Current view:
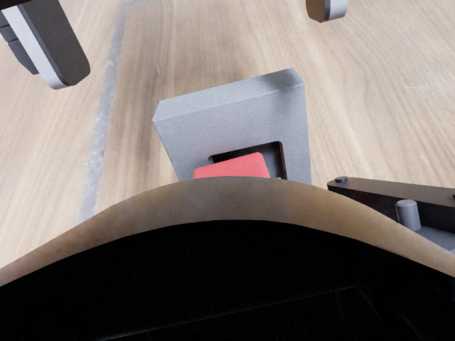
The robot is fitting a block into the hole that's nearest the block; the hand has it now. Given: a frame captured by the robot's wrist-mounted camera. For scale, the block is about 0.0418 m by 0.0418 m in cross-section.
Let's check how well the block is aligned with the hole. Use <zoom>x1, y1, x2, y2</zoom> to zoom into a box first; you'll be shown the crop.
<zoom>170, 90, 350, 270</zoom>
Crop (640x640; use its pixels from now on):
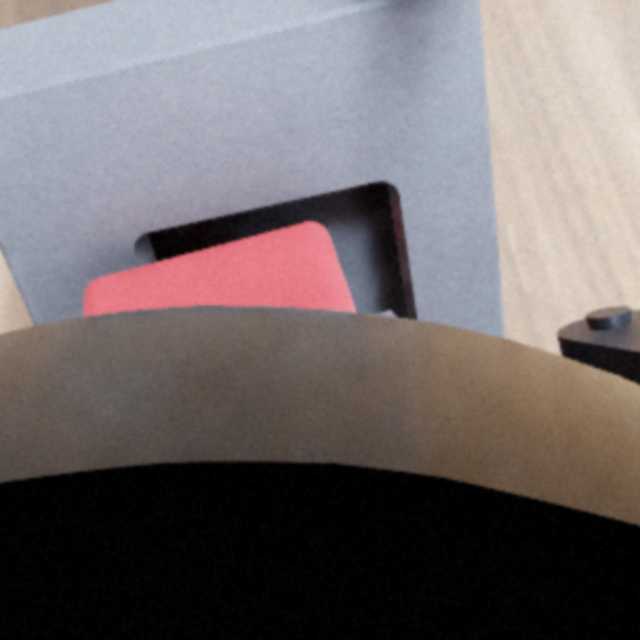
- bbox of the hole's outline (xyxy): [128, 177, 425, 424]
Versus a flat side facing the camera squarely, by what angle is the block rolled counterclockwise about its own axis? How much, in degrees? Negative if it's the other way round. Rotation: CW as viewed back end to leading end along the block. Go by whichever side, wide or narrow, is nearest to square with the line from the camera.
+7
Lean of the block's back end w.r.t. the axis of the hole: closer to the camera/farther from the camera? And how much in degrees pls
closer, 1°
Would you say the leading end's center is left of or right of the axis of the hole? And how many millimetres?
left, 10.4 mm
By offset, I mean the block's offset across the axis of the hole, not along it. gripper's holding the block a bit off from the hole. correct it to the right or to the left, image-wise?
to the right
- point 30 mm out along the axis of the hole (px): [305, 432]
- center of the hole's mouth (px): [286, 311]
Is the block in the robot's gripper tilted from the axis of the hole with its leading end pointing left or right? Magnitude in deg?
left, 3°
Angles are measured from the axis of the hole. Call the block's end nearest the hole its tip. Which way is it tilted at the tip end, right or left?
left
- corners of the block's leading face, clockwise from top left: [83, 276], [319, 213], [360, 391], [153, 444]
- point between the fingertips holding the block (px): [245, 414]
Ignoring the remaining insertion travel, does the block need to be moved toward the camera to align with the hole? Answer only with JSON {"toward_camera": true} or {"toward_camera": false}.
{"toward_camera": true}
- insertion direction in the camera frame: [-0.03, -0.60, 0.80]
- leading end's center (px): [230, 337]
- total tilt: 3°
